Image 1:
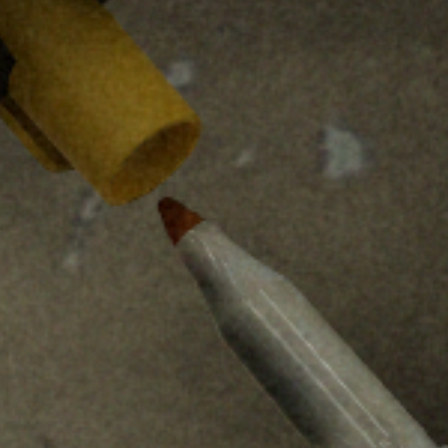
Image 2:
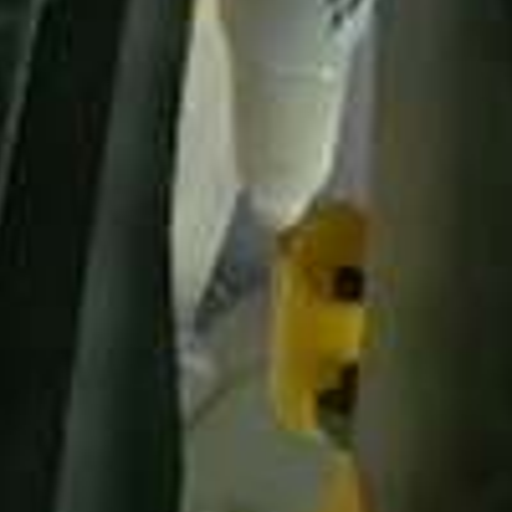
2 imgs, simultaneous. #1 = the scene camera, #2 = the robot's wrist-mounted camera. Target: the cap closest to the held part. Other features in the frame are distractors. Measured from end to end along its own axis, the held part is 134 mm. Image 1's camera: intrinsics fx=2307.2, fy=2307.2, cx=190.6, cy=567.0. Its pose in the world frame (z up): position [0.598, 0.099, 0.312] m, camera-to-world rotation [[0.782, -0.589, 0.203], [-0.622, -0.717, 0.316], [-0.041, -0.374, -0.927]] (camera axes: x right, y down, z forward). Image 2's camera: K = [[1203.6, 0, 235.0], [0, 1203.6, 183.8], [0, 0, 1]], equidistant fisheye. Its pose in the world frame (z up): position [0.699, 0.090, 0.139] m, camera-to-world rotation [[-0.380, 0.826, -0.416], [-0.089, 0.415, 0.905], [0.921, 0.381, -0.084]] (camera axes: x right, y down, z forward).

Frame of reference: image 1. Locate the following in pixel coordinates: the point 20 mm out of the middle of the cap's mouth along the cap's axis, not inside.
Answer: (301, 332)

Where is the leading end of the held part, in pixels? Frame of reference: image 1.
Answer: (161, 199)

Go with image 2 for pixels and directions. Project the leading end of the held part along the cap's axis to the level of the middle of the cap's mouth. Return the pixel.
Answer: (277, 232)

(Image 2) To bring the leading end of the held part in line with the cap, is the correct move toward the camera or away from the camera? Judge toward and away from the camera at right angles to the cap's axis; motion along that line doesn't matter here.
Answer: Toward

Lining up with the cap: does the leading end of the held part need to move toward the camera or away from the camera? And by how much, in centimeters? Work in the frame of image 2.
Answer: Toward, 0.1 cm

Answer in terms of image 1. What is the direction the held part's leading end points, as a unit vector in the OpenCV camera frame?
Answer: [-0.62, -0.75, 0.22]

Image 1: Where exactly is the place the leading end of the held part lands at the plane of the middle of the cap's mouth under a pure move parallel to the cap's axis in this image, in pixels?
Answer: (156, 193)

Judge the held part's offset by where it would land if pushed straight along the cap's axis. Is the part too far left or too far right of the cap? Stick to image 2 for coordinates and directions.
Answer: left

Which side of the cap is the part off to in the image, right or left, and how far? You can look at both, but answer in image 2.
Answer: Left, 6 mm

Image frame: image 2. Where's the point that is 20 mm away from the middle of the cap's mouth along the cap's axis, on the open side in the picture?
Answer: (364, 145)

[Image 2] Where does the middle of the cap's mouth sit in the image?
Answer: (345, 254)

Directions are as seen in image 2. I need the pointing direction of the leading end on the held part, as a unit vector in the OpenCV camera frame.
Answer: [0.00, 0.46, 0.89]

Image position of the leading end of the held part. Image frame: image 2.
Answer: (277, 229)

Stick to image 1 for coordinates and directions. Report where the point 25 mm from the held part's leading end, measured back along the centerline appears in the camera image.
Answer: (340, 408)

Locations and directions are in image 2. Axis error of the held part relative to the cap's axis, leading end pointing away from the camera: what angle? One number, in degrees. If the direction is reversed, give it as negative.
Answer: -0.2

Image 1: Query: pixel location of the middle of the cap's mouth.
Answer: (154, 162)

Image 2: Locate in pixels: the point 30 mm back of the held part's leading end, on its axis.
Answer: (289, 39)

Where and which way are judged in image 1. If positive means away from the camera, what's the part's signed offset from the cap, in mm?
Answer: +6 mm

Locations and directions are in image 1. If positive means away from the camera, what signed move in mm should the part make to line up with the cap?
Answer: -6 mm
